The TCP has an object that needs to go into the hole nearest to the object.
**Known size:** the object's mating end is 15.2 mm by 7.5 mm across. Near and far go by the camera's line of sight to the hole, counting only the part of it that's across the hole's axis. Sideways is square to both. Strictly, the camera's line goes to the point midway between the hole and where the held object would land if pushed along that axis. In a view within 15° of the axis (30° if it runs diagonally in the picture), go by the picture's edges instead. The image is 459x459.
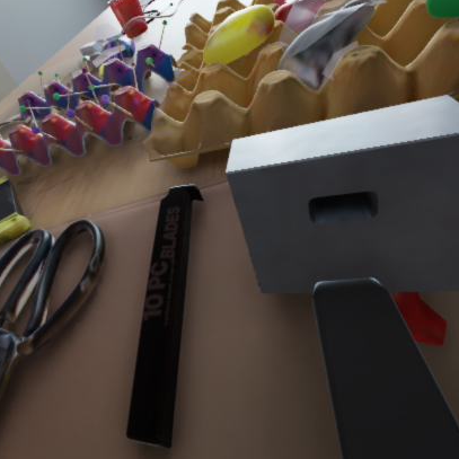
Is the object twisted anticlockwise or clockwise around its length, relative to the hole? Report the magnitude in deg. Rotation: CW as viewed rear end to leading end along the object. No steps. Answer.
1 deg anticlockwise

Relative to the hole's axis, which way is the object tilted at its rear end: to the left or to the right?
right

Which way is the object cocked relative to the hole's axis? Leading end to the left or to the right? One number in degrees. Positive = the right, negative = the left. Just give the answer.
-4

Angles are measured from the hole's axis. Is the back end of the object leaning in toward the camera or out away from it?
toward

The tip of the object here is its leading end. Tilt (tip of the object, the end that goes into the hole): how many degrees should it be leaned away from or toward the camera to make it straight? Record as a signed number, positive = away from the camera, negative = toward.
-6°

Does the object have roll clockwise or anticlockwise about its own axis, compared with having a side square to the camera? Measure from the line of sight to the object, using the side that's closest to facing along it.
clockwise

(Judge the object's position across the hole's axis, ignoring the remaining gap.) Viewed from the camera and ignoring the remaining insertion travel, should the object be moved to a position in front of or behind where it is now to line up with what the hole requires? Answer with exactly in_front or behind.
in_front

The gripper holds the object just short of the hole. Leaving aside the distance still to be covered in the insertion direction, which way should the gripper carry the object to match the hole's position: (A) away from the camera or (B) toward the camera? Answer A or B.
B

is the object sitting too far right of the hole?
no

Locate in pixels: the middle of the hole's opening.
[342, 208]

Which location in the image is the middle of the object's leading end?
[345, 289]

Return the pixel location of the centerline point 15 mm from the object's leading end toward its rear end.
[366, 349]

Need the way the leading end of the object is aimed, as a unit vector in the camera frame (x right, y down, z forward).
[0.23, -0.47, 0.85]

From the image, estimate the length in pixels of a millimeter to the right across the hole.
4.0

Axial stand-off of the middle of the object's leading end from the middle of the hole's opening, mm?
24.7 mm

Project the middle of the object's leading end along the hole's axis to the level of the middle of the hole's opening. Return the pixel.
[329, 220]

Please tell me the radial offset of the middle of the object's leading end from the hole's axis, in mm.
5.4
